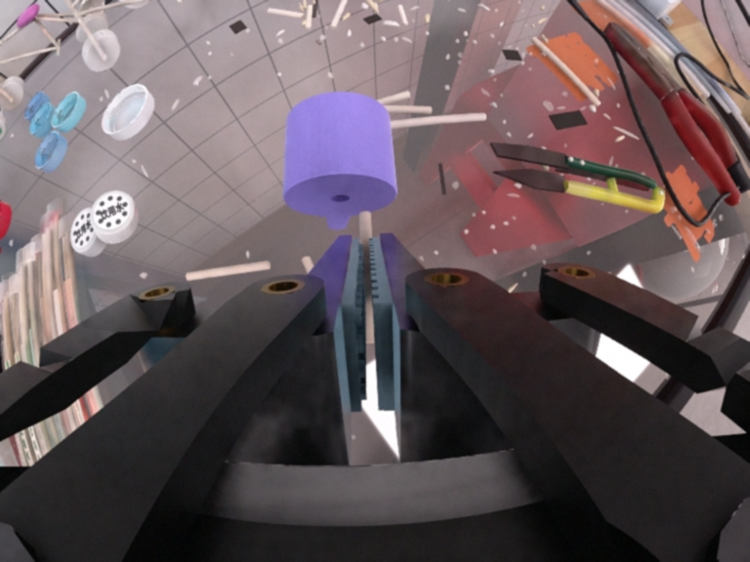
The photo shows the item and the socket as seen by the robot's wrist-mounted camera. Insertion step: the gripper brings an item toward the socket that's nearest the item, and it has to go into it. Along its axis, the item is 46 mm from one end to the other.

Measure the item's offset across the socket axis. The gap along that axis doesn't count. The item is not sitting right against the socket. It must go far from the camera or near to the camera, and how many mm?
Far from the camera, by 3.4 mm.
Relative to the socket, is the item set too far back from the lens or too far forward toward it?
Too far forward toward the lens, 3.4 mm.
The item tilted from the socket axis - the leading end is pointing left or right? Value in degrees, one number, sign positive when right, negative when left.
+0.9
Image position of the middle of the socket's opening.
(340, 198)
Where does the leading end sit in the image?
(364, 212)
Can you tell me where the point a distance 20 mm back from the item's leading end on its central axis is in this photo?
(367, 266)
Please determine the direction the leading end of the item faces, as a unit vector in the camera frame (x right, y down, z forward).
[-0.05, -0.99, 0.16]
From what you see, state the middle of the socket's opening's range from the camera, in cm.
13.0 cm
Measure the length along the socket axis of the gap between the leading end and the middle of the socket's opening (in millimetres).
7.3
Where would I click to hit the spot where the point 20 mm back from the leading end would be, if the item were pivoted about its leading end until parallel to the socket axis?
(368, 267)
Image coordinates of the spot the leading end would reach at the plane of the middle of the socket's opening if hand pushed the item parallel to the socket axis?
(363, 193)
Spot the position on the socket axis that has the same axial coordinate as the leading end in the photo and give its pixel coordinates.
(341, 216)
